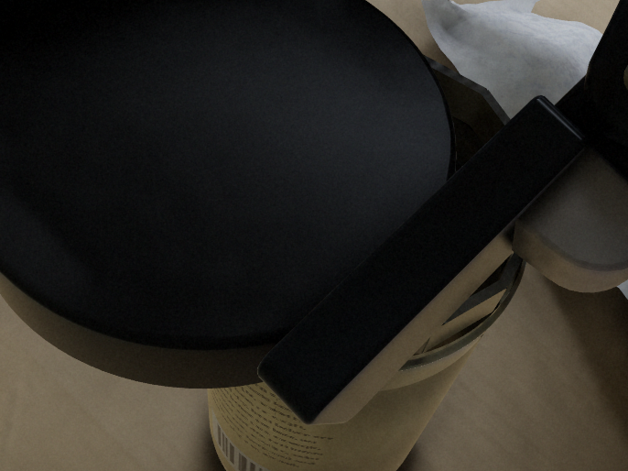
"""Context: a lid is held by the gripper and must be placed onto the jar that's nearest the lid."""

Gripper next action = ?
Move the lid 18.0 mm right and 6.0 mm to the far side. Then slide it straight on.
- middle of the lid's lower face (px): [227, 178]
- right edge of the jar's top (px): [542, 197]
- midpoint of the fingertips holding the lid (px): [104, 231]
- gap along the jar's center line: 4.8 mm
